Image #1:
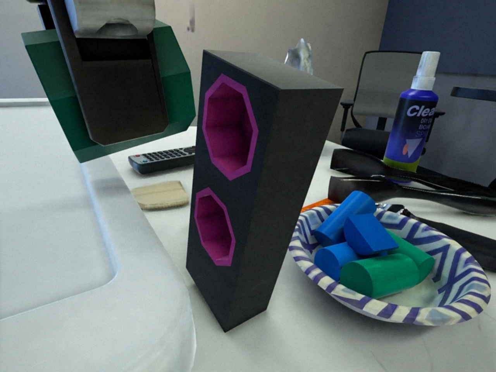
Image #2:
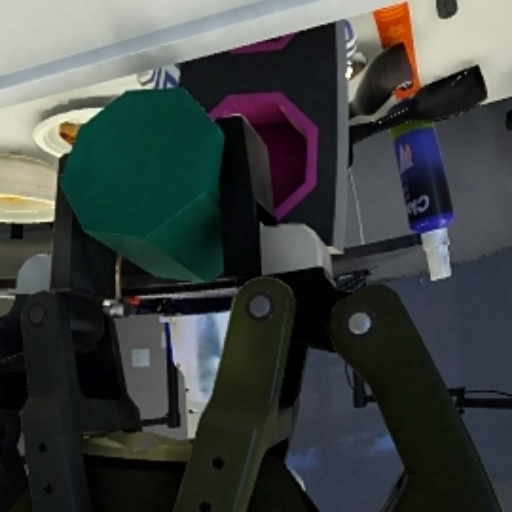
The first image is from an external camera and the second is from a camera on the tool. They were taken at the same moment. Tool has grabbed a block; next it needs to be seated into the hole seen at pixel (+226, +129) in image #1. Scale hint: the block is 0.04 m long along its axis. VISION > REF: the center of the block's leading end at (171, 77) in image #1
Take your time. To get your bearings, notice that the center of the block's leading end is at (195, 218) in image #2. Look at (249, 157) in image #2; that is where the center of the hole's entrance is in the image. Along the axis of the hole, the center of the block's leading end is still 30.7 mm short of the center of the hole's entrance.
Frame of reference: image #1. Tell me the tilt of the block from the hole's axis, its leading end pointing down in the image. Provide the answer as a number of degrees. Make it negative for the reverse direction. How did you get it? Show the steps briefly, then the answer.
Leading end at (171, 77)
30 mm back along its center line: (85, 96)
If it were straight, that would be at (80, 76)
The difference has a component of 19.6 px down in the image
At about 3.34 px/mm, that's 19.6 / 3.34 = 5.9 mm
Its rear end leans asin(5.9 / 30) = 11° that way, so its leading end points up in the image
Answer: -11
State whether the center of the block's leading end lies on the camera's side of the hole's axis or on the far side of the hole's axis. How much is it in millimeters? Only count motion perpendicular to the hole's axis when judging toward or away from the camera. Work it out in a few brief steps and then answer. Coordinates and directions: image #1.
Image #1: leading end at (171, 77), hole at (226, 129)
Image #2: leading end at (195, 218), hole at (249, 157)
Let g be the gap along the axis, d the offset away from image #1's camera, and s the offset downward in image #1
s ≈ -22.3 mm
In image #1 it looks 18.0 mm out along the axis: 0.86 g + 0.52 d + 0.05 s = 18.0
In image #2 it looks 23.1 mm across the axis (down is positive): -0.88 d - 0.48 s = 23.1
Solving: g = 30.7 mm, d = -14.1 mm
Answer: Camera's side, 14.1 mm
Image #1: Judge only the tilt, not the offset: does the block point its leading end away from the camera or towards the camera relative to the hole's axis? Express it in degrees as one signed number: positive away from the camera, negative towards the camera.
-4
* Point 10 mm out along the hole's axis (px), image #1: (208, 131)
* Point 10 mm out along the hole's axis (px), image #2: (241, 150)
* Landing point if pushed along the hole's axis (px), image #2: (228, 231)
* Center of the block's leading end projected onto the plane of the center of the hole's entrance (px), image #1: (239, 78)
